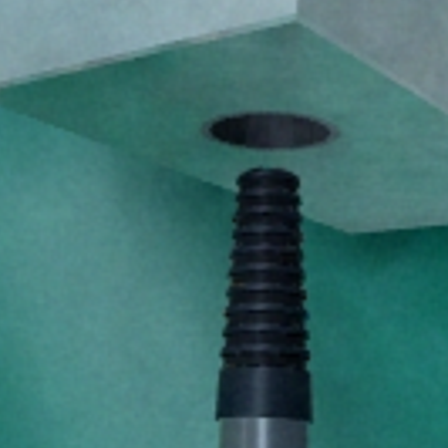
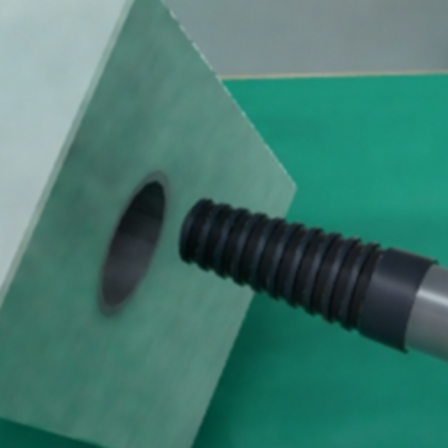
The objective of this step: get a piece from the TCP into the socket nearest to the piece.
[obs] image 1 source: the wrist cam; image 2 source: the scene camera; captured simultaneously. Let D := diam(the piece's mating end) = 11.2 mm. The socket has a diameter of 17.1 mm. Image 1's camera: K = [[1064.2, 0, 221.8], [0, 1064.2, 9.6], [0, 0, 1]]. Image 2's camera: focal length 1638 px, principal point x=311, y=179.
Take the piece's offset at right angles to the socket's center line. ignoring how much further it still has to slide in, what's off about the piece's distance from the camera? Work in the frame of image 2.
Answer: it's too close
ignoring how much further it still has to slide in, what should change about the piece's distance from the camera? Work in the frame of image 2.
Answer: make it farther
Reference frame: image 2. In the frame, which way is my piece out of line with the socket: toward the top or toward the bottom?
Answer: top
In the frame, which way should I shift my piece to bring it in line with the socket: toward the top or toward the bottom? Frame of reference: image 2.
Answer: bottom
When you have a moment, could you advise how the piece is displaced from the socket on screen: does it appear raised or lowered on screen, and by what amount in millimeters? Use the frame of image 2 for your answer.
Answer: Raised, 4.3 mm
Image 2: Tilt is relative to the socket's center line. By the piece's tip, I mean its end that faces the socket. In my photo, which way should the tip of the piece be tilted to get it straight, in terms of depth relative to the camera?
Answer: Toward the camera
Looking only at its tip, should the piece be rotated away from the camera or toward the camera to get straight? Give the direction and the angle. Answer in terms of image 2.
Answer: Toward the camera, 2°
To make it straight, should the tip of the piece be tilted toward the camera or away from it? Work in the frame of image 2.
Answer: The tip should be tilted 2° toward the camera.
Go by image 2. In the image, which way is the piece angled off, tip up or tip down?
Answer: Tip down
